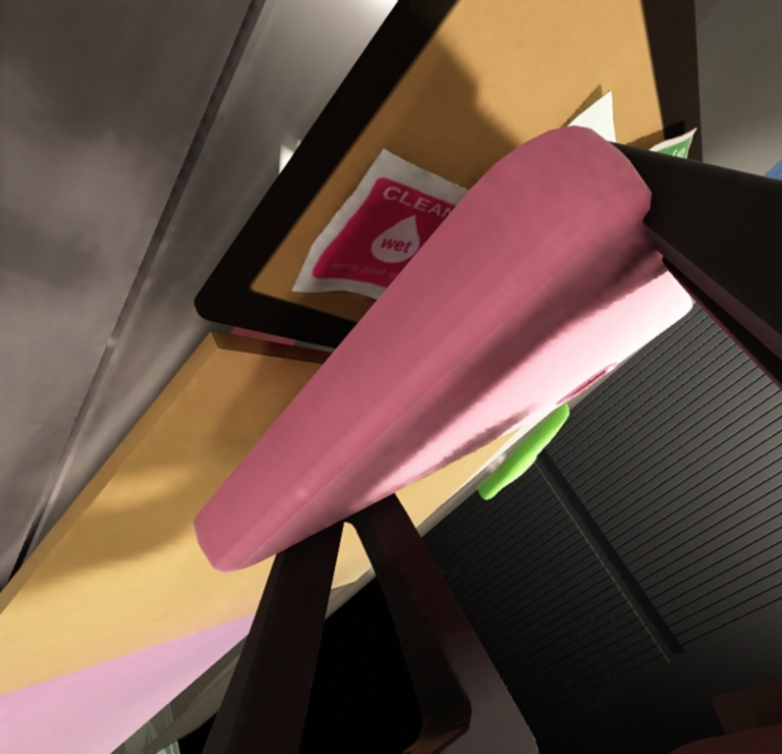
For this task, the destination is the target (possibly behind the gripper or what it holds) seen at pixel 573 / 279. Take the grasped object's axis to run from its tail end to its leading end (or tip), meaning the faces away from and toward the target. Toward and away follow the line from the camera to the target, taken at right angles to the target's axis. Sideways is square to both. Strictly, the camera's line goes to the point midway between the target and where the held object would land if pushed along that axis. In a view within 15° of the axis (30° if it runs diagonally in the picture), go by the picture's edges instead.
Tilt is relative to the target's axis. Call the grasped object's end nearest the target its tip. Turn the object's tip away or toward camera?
away
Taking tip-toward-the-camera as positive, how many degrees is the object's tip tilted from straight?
10 degrees
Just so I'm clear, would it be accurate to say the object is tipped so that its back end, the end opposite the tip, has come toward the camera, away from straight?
No
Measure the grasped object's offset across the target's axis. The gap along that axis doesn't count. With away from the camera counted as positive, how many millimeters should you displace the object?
15.7 mm
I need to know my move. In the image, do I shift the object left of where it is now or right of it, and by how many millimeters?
Right of it, 22.9 mm
